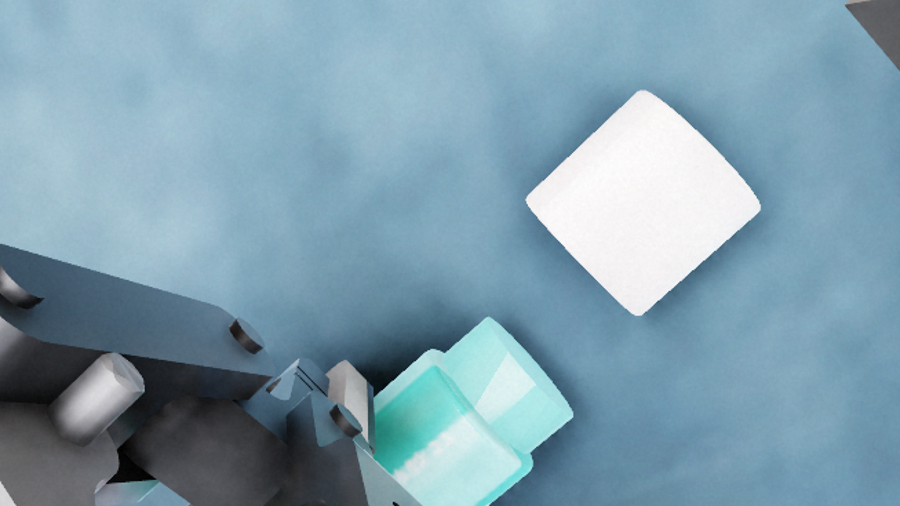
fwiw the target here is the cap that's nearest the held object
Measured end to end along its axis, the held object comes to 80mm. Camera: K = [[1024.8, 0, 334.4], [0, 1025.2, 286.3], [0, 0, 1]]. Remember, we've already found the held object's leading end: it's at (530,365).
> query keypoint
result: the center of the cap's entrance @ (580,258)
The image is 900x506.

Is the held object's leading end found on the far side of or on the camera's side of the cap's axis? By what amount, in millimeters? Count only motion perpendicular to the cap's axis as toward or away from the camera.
Can't tell exactly from this view: somewhere between 15.0 mm to the camera's side and 3.0 mm to the far side. A closer look or another angle would help.
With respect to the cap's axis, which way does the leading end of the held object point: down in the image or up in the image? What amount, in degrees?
Down, 1°
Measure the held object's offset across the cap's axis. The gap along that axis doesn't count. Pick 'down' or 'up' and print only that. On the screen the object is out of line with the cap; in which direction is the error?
down
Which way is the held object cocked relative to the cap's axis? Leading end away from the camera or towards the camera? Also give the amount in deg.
Away, 1°
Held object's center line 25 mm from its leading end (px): (416,462)
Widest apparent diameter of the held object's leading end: 131 px
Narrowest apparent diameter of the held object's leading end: 16 px
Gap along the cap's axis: 17.5 mm
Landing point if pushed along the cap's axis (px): (612,291)
